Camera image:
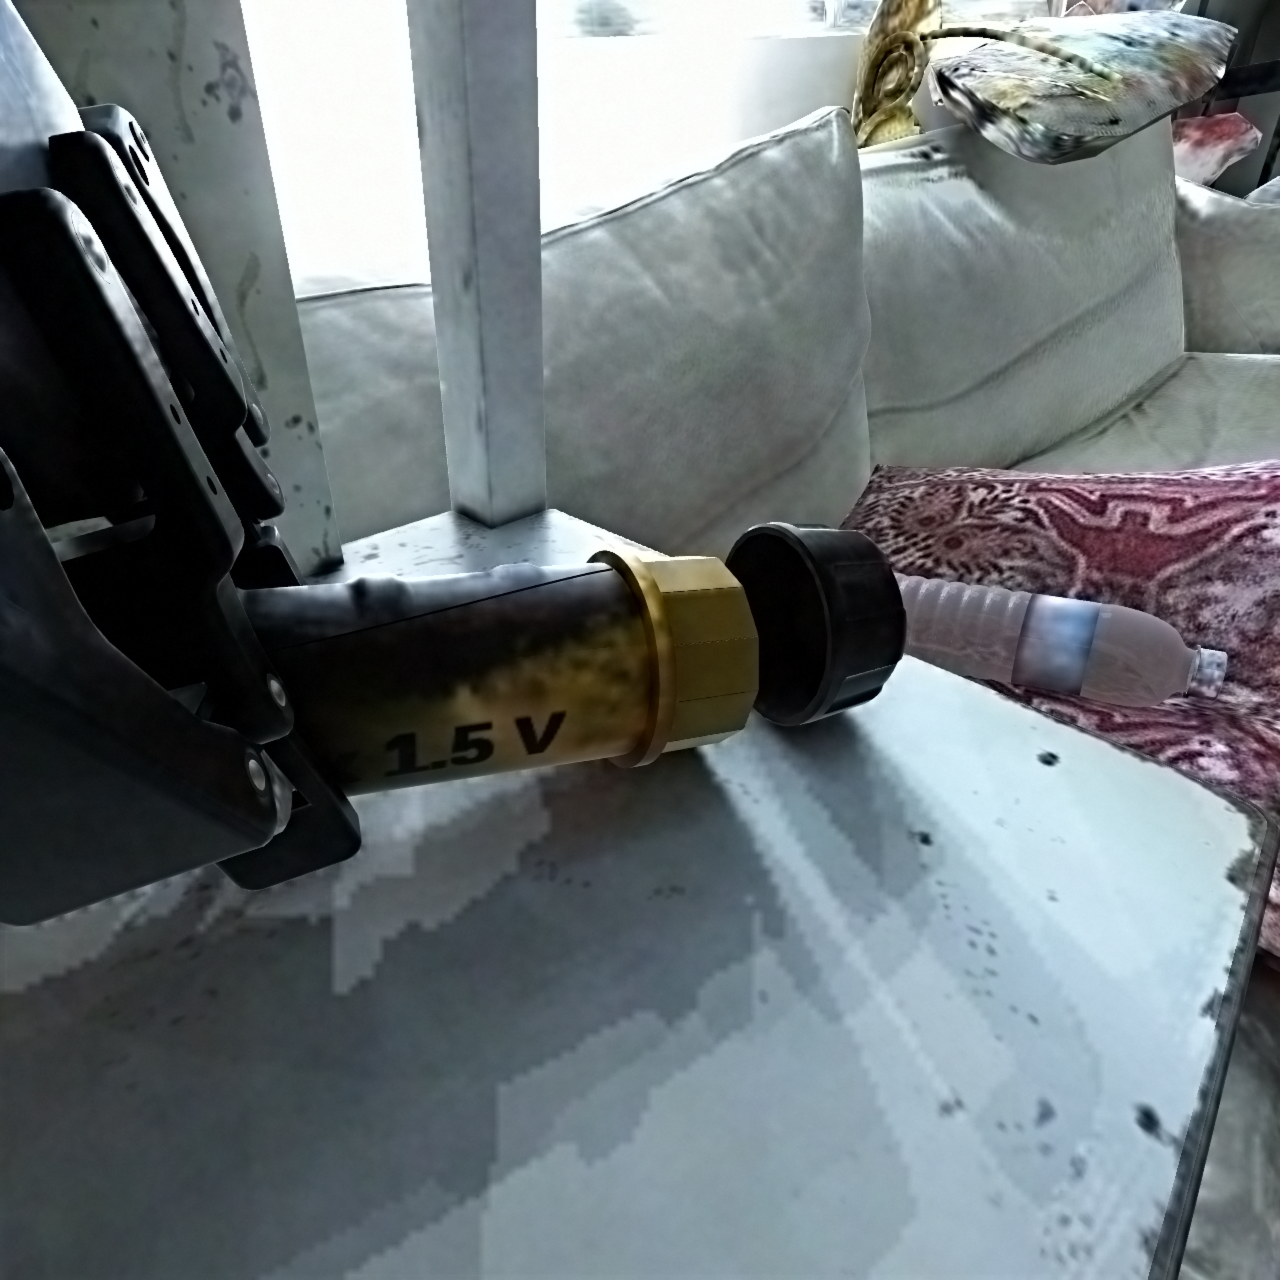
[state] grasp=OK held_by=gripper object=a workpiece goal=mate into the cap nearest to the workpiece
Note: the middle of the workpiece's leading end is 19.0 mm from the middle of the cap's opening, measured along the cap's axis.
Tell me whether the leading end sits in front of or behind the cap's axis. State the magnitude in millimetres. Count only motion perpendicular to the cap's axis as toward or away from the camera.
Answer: In front, 0.6 mm
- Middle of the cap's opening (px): [768, 625]
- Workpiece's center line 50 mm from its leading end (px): [507, 671]
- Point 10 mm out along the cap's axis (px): [734, 631]
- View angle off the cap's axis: 57.0°
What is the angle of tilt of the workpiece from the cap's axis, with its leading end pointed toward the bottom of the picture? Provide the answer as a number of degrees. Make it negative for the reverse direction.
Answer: 2.1
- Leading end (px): [706, 648]
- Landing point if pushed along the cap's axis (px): [771, 637]
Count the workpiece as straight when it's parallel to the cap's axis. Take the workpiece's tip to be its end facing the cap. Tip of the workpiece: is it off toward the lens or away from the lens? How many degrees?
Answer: Away from the lens, 2.2°
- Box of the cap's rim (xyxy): [721, 532, 826, 717]
